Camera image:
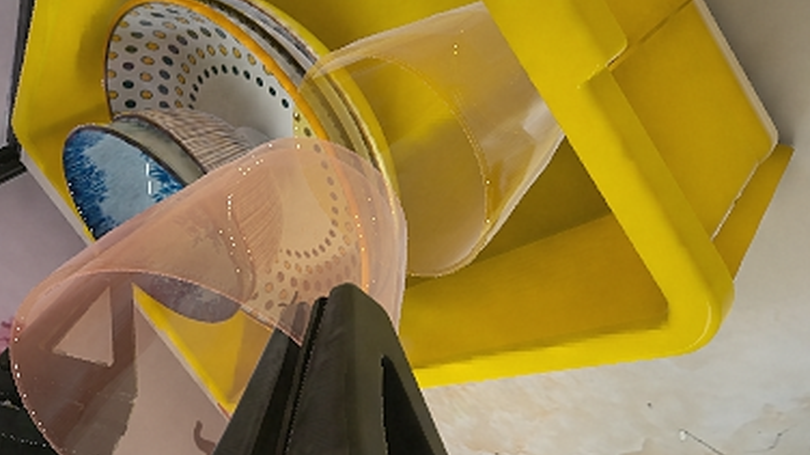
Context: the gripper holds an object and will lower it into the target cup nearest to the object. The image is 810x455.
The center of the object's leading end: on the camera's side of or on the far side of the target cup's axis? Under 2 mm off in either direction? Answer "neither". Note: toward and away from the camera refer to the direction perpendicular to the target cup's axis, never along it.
far side
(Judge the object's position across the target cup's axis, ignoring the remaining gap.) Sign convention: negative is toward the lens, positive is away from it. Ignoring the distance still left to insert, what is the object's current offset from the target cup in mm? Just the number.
7.4
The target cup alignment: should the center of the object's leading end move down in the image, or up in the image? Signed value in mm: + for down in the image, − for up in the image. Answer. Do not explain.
-0.7
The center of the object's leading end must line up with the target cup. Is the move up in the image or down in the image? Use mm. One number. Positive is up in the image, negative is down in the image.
0.7
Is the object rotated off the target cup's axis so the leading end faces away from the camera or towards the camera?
away
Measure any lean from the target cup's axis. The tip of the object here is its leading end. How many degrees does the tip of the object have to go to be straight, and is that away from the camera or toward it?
23.9°, toward the camera
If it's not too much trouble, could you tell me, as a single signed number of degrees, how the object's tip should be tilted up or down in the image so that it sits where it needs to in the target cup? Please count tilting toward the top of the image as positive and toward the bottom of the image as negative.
-11.6°
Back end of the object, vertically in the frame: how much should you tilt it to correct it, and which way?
11.6°, up
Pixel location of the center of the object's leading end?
[314, 226]
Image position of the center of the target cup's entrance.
[382, 173]
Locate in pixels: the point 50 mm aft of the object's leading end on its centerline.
[255, 317]
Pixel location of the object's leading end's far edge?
[260, 276]
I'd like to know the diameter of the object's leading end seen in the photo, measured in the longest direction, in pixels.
193 px
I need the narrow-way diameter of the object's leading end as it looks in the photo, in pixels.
158 px
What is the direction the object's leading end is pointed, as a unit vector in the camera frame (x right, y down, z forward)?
[0.26, -0.55, 0.79]
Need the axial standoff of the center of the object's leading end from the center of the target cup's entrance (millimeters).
30.2 mm
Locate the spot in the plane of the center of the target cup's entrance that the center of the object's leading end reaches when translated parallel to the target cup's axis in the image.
[372, 183]
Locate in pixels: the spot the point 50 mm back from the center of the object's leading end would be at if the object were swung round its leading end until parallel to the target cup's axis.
[195, 314]
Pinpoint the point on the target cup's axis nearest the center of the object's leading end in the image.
[323, 217]
